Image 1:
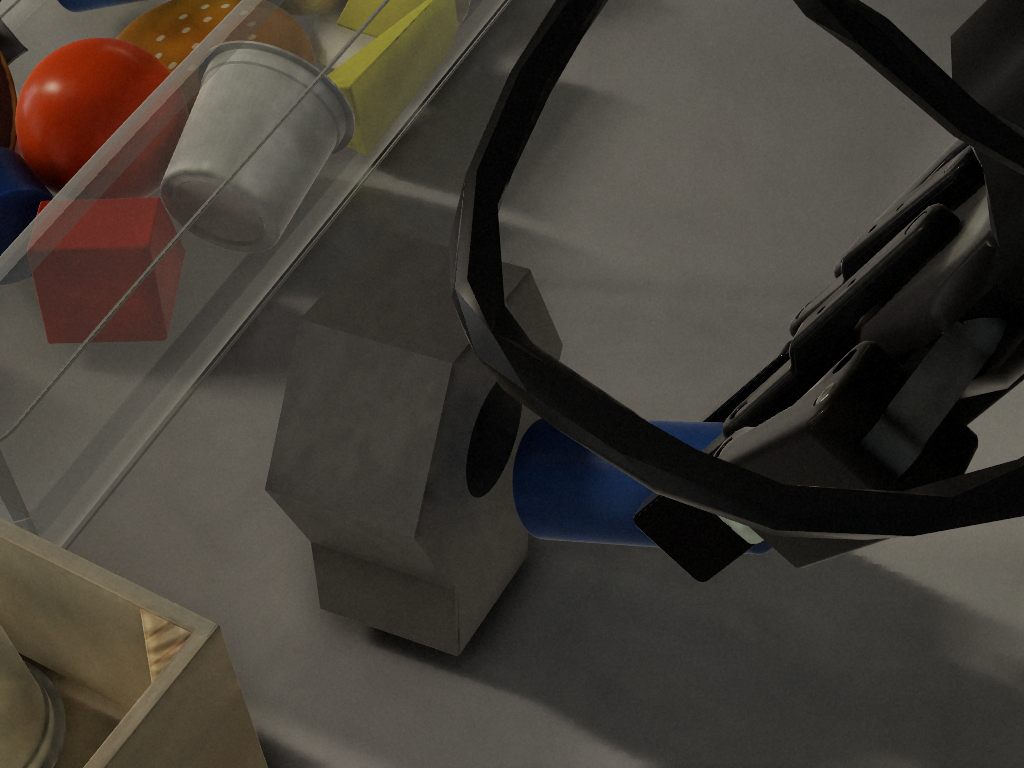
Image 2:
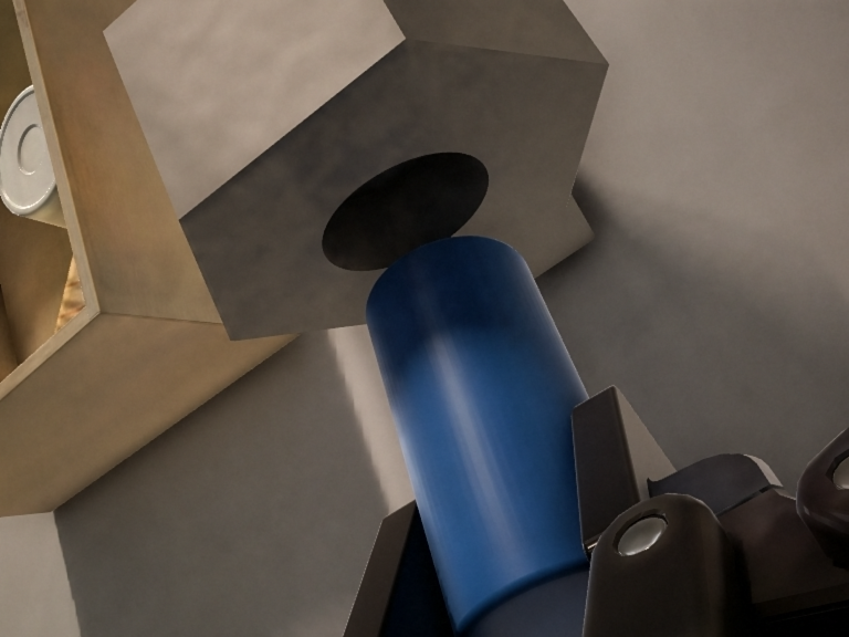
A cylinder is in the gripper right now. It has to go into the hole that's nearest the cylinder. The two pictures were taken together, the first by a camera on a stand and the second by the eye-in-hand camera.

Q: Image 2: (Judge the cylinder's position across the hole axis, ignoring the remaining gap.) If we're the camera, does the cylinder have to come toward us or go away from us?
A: toward us
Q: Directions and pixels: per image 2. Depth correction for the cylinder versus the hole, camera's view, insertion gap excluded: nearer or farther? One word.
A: nearer
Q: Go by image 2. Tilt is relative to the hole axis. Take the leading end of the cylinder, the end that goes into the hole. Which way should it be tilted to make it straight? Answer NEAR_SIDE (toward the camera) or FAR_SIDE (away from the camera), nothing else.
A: NEAR_SIDE
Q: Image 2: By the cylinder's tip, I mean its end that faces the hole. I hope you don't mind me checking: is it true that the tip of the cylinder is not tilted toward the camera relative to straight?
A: Yes
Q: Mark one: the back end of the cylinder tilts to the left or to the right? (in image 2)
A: left
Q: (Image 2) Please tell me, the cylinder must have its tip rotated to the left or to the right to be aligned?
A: To the left.
